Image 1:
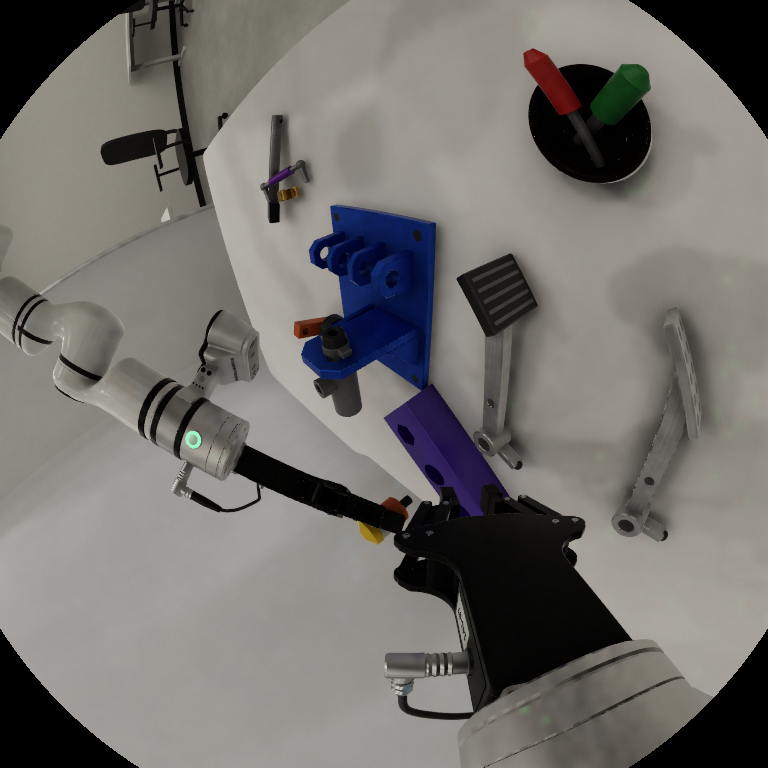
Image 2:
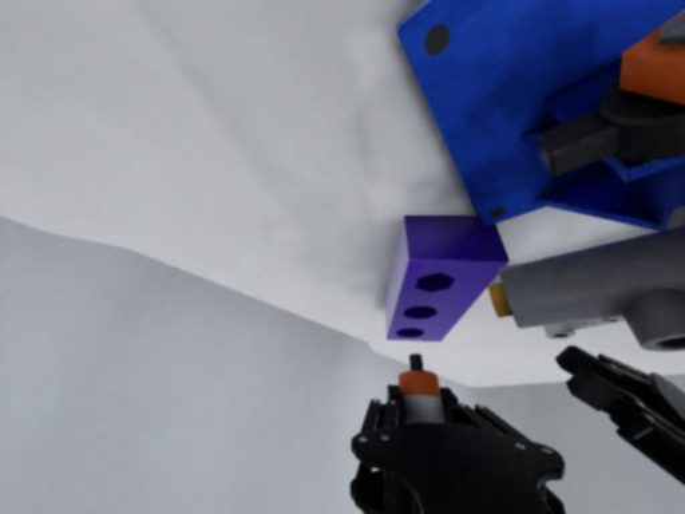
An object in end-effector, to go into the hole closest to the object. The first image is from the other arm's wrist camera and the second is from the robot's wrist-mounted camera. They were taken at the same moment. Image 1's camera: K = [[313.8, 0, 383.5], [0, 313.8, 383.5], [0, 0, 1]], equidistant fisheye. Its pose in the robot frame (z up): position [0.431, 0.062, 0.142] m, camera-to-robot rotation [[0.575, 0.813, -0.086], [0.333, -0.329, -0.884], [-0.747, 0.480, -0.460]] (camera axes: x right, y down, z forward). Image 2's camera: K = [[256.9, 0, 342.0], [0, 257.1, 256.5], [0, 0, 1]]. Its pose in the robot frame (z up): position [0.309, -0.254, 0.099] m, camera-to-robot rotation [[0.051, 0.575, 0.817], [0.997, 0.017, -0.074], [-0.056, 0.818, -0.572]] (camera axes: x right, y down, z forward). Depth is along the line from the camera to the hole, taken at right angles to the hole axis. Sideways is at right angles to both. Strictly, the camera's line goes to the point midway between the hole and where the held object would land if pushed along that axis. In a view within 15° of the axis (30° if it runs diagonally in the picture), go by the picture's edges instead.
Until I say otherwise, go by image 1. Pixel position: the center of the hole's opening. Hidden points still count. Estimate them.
[434, 475]
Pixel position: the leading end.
[409, 498]
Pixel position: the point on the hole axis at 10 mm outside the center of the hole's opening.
[427, 481]
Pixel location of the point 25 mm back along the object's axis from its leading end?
[389, 515]
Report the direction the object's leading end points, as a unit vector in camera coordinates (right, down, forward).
[0.75, -0.47, 0.46]
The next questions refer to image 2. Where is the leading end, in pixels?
[415, 355]
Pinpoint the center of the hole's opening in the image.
[419, 312]
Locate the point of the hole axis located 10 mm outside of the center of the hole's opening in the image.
[421, 325]
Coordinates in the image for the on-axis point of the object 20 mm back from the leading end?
[418, 385]
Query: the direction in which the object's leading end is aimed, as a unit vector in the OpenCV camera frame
[0.05, -0.81, 0.58]
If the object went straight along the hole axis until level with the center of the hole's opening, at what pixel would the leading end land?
[411, 314]
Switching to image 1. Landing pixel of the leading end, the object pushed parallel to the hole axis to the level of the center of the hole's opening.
[433, 478]
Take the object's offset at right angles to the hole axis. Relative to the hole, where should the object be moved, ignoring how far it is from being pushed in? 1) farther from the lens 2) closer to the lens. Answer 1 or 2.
2
